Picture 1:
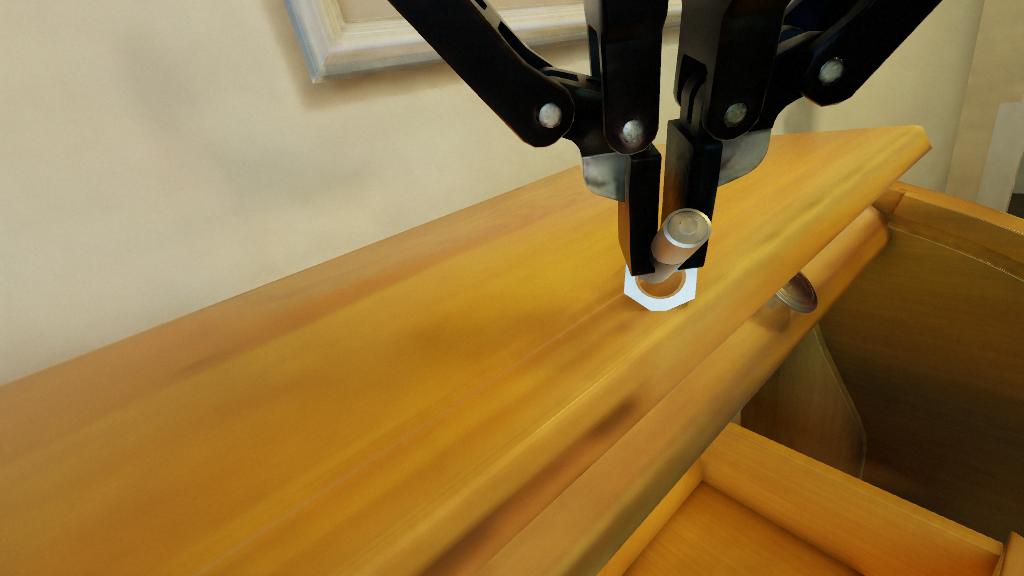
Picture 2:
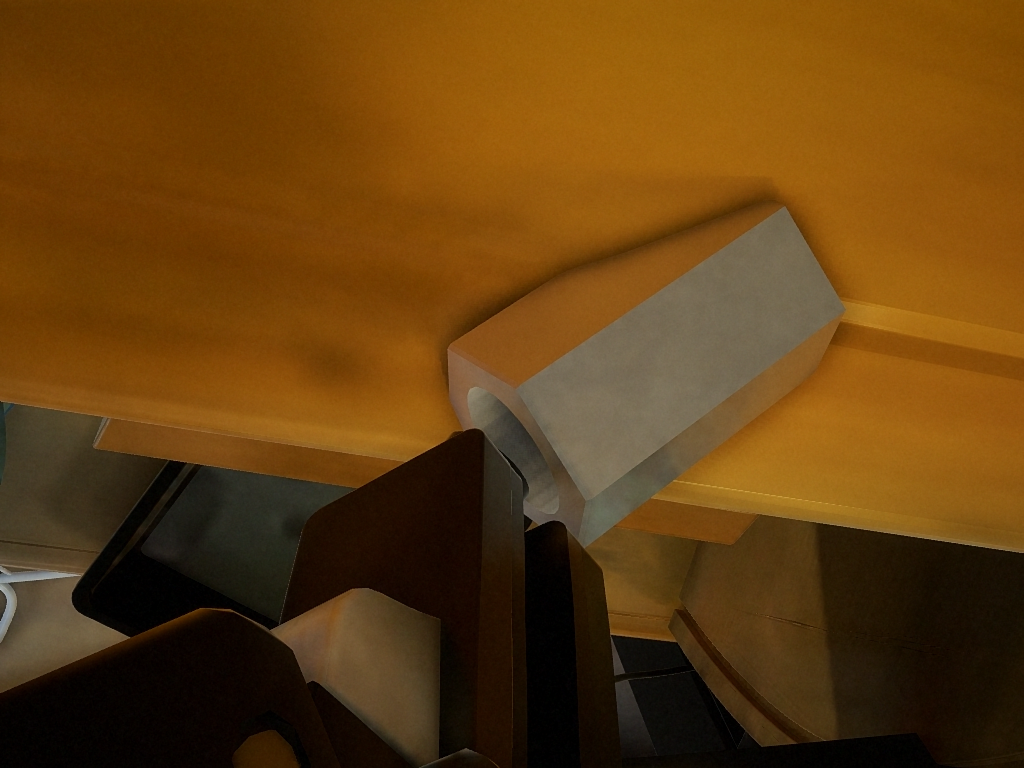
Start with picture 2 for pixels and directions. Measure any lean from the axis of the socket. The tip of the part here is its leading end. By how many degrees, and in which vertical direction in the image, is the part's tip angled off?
17° up

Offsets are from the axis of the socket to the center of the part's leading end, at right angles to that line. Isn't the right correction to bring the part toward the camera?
No

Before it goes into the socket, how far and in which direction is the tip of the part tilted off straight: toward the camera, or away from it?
6° away from the camera
